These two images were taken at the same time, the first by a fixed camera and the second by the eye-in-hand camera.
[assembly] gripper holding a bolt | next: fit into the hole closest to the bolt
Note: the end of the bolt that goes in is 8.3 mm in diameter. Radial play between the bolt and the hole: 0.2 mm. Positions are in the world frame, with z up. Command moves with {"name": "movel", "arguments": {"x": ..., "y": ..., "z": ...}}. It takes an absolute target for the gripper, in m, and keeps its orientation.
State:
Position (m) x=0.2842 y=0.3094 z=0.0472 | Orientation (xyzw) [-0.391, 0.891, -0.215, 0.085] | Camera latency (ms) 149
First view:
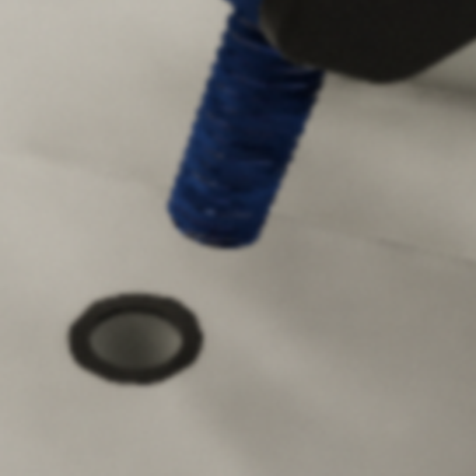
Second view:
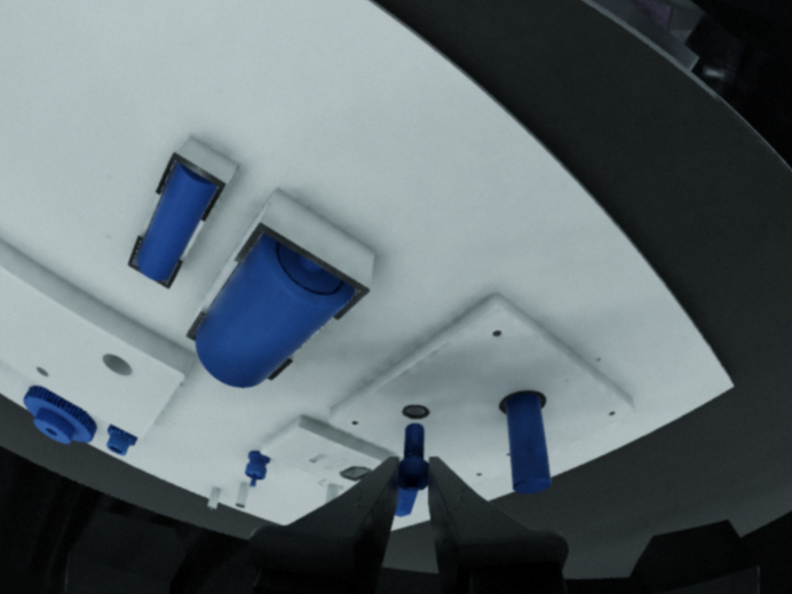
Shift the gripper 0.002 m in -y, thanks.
{"name": "movel", "arguments": {"x": 0.2842, "y": 0.3074, "z": 0.0472}}

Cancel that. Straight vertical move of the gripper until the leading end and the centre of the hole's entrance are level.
{"name": "movel", "arguments": {"x": 0.2842, "y": 0.3094, "z": 0.0345}}
